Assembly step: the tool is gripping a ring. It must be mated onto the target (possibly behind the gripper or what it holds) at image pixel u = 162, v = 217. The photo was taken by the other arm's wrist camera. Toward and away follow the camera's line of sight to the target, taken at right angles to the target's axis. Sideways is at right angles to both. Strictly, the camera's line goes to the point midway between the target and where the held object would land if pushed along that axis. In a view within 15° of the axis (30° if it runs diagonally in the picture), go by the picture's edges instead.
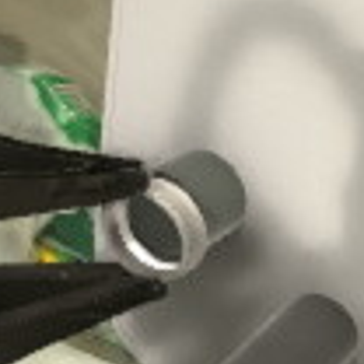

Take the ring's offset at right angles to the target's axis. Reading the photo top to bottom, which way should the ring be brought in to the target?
Toward the top
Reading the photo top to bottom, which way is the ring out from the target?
Toward the bottom
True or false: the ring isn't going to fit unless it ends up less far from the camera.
False
